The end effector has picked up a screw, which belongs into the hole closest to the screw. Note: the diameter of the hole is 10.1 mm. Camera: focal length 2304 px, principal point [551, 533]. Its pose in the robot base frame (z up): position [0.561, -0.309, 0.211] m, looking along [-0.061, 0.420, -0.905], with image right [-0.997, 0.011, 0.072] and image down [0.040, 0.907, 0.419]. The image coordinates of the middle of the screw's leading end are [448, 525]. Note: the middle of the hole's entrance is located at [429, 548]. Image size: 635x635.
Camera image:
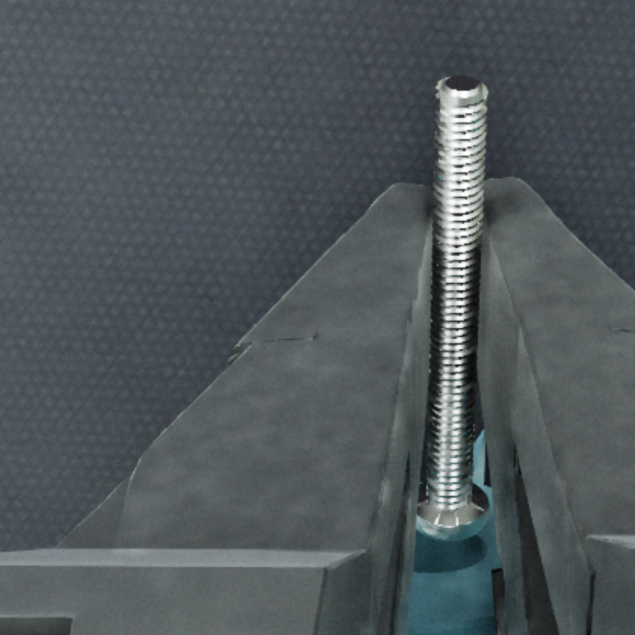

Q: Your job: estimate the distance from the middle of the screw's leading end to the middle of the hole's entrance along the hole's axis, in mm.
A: 2.4 mm
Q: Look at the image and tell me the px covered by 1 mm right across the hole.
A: 11.5
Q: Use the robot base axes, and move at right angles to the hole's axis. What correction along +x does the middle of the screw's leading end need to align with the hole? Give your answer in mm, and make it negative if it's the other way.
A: +1.5
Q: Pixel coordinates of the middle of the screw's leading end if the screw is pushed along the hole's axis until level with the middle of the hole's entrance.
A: [447, 550]
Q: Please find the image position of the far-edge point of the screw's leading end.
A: [448, 500]
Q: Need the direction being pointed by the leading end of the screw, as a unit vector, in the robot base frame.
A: [0.05, 0.97, -0.25]
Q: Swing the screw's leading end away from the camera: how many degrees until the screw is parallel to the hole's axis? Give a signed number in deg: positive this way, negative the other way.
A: -14
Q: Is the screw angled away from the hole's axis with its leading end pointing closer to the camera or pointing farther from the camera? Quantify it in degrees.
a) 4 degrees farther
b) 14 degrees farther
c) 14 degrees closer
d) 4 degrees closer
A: b
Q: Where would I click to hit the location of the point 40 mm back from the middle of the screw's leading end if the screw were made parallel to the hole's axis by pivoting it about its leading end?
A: [461, 67]
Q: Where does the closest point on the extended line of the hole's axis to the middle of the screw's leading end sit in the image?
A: [430, 523]
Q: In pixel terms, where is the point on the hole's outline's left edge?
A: [371, 546]
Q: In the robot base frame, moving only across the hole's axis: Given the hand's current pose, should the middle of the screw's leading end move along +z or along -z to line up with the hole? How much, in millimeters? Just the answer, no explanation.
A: -z, 0.4 mm
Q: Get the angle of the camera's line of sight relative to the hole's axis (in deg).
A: 65 degrees
